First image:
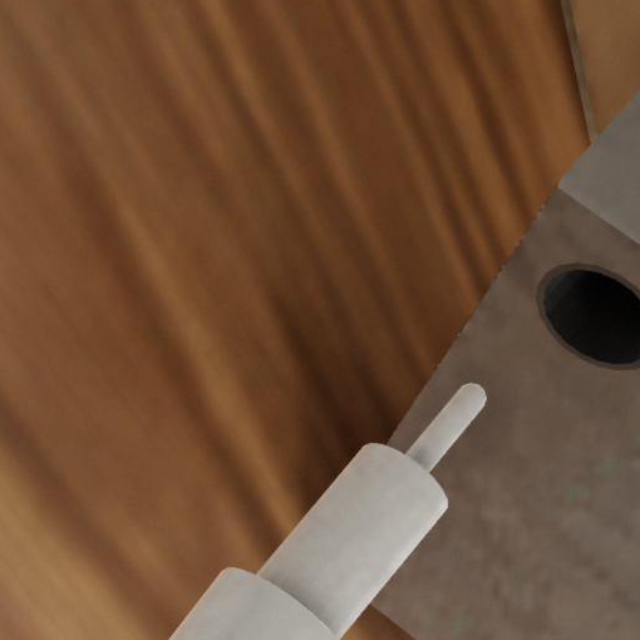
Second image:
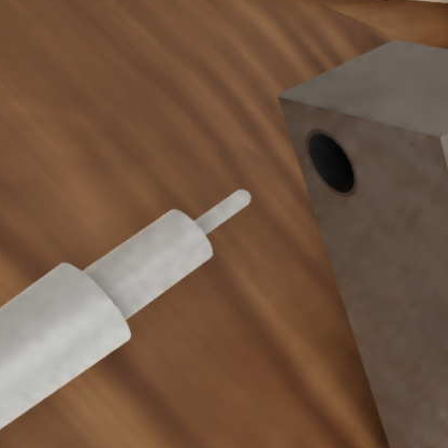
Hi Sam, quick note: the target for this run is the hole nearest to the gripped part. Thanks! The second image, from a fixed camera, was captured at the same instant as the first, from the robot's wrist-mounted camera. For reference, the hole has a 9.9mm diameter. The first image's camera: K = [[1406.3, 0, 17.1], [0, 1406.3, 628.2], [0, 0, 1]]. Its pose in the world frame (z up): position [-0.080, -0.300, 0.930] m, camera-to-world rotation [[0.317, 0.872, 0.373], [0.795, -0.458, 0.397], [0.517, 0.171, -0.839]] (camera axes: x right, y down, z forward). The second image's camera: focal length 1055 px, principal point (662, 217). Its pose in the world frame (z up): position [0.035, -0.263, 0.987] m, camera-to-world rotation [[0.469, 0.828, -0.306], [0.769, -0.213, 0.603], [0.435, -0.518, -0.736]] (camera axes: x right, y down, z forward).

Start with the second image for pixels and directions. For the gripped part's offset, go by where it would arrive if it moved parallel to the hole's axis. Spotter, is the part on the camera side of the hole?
No

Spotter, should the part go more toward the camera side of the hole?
Yes

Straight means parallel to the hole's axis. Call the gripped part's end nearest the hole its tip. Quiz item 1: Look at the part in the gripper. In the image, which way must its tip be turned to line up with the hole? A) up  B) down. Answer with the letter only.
B

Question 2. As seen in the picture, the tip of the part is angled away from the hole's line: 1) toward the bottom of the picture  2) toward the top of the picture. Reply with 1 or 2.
2

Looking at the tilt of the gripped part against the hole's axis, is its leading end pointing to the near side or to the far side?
Near side

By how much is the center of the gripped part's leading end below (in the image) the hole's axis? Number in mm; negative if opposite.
-1.9

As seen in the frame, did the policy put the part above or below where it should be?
Above
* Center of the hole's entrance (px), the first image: (597, 318)
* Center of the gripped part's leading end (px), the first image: (479, 387)
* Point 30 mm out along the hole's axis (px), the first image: (386, 570)
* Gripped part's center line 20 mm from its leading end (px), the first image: (327, 571)
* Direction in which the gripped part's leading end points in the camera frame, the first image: [0.65, -0.75, 0.13]
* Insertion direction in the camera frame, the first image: [0.65, -0.71, 0.26]
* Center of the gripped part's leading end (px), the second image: (248, 193)
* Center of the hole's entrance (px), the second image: (331, 163)
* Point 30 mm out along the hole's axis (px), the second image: (151, 261)
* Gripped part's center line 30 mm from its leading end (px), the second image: (62, 324)
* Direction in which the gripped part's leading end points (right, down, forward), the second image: [0.55, -0.57, 0.60]
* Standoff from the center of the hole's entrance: 12.2 mm
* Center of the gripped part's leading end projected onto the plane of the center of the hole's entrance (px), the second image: (315, 157)
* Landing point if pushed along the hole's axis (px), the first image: (562, 290)

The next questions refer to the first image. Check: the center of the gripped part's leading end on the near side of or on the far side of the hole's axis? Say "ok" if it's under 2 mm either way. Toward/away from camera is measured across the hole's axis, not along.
ok

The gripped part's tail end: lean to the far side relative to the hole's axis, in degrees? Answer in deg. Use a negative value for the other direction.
7

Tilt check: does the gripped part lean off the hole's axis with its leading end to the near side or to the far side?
Near side
